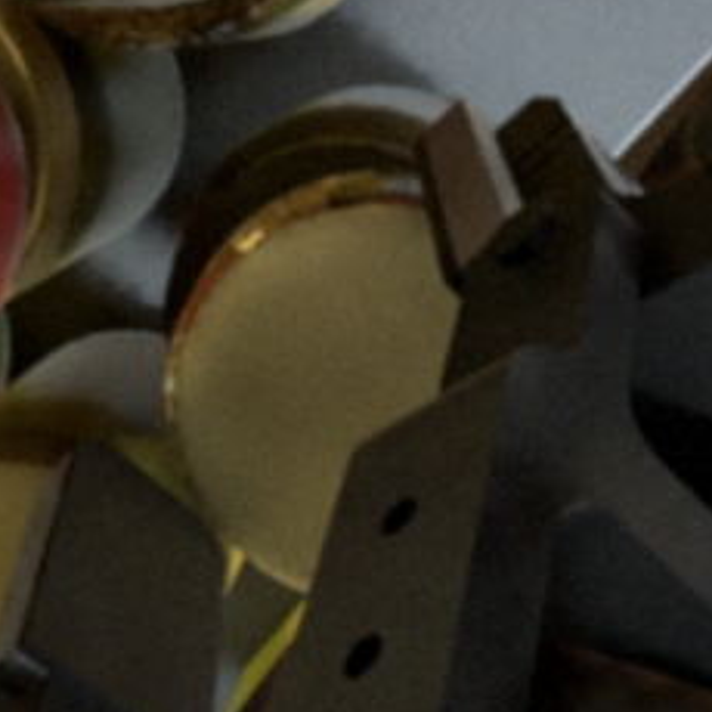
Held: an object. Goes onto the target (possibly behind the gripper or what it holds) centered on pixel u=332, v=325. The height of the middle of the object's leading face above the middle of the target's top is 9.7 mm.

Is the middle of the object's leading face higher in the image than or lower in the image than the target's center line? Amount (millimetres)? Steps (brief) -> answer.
Leading end at [389, 385], target at [332, 325]
Gap along the axis ≈ 9.7 mm
Pushed straight on, it lands at [395, 364]
Its miss has a component of 37.5 px down in the image
Scale that way ≈ 7.78 px/mm
Offset = 37.5 / 7.78 = 4.8 mm
So: lower, 4.8 mm
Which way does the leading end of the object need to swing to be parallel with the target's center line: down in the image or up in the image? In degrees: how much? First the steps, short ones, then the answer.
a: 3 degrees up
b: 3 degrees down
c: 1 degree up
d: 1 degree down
Leading end at [389, 385]
10 mm back along its center line: [380, 414]
If it were straight, that would be at [382, 409]
The difference has a component of 5.4 px down in the image
At about 8.61 px/mm, that's 5.4 / 8.61 = 0.6 mm
Its rear end leans asin(0.6 / 10) = 3° that way, so its leading end points up in the image
So: b
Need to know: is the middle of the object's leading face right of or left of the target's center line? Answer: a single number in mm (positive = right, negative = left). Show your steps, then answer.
Leading end at [389, 385], target at [332, 325]
Gap along the axis ≈ 9.7 mm
Pushed straight on, it lands at [395, 364]
Its miss has a component of 63.4 px right
Scale that way ≈ 7.98 px/mm
Offset = 63.4 / 7.98 = 7.9 mm
So: 7.9
